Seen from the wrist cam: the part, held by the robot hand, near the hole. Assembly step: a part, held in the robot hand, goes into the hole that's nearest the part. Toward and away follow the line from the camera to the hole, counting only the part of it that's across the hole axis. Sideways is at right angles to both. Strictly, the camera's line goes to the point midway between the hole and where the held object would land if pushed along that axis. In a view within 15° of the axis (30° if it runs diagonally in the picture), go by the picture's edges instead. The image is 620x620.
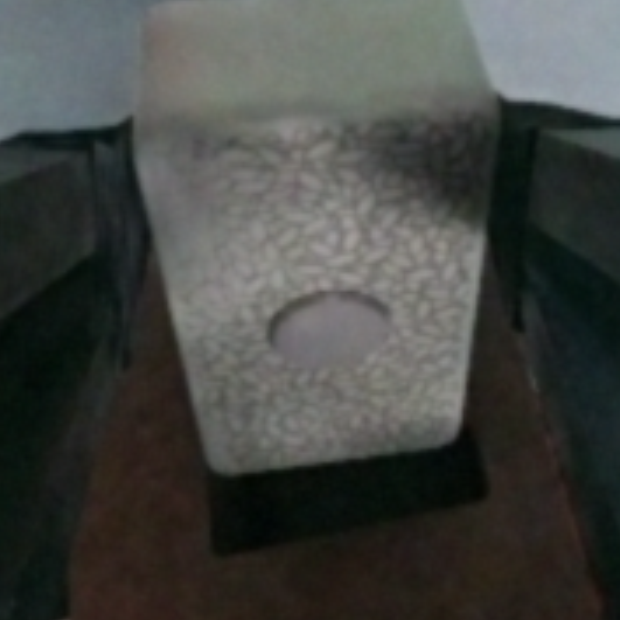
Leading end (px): (328, 400)
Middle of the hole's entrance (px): (339, 446)
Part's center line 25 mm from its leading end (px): (320, 308)
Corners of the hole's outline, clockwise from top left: (202, 400), (454, 344), (492, 497), (212, 559)
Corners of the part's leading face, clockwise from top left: (213, 356), (428, 330), (453, 448), (216, 480)
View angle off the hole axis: 26°
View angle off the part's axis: 32°
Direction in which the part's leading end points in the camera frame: [0.00, 0.67, 0.74]
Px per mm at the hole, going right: 6.2
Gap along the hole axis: 6 mm
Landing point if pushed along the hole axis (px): (334, 416)
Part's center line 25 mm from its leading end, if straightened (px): (297, 321)
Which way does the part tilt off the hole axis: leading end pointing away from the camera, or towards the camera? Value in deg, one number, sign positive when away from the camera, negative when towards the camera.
-2
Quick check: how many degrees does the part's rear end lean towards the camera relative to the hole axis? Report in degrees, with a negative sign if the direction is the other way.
-2
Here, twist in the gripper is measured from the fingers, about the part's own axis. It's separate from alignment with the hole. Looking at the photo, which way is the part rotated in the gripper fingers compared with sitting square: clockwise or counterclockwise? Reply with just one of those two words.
counterclockwise
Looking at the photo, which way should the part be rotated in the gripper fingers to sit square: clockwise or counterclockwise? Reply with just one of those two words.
clockwise
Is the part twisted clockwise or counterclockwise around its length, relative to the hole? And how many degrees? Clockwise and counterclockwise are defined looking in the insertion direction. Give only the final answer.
1° clockwise
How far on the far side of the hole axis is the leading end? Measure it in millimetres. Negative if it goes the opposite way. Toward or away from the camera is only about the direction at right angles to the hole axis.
6
